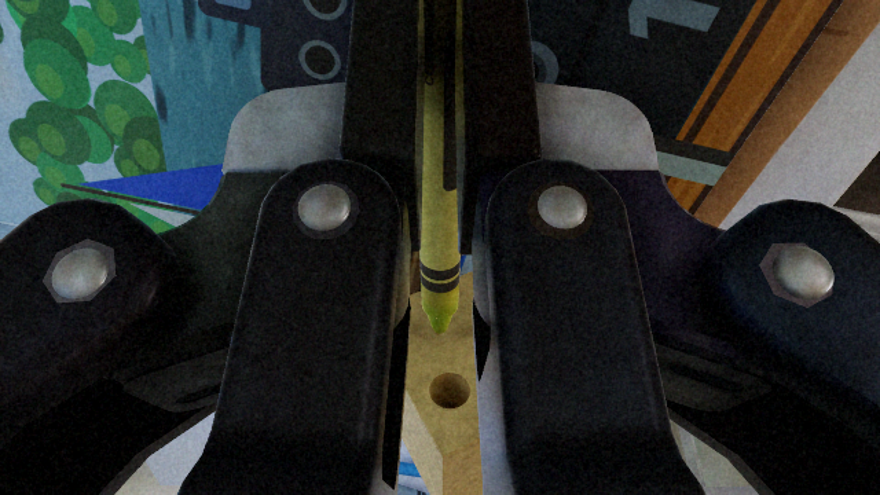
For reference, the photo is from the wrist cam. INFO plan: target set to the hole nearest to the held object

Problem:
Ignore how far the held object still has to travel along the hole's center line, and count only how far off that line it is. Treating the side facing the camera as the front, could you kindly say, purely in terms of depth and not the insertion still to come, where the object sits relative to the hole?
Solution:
Behind it
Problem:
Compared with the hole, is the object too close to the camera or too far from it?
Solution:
Too far
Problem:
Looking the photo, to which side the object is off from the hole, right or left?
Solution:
Left
